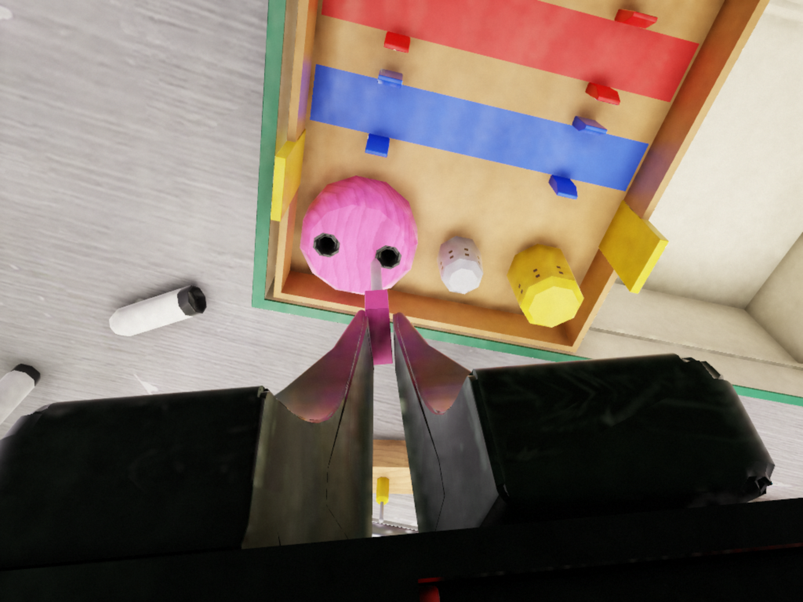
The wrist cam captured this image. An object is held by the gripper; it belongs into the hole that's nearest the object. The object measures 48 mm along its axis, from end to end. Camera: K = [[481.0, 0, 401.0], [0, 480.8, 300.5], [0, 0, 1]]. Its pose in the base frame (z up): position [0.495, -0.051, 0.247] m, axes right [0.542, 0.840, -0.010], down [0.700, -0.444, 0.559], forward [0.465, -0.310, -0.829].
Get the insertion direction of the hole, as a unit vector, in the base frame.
[0.00, 0.00, -1.00]
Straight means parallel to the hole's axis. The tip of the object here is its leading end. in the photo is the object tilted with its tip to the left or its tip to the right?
left
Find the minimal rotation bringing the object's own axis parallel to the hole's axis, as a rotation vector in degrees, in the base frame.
[4, -3, 0]
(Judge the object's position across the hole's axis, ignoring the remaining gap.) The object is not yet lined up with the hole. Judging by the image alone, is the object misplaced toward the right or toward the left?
Toward the left
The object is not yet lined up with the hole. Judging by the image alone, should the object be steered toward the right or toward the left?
Toward the right
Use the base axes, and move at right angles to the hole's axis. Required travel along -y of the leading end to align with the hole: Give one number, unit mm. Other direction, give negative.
-4
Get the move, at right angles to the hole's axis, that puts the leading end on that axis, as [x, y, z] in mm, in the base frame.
[2.6, 4.1, 0.0]
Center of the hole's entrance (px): [388, 257]
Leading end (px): [375, 259]
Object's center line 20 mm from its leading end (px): [376, 287]
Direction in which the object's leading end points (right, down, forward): [-0.07, -0.56, 0.82]
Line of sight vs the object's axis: 29°
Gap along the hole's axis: 2 mm
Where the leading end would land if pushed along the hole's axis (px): [375, 257]
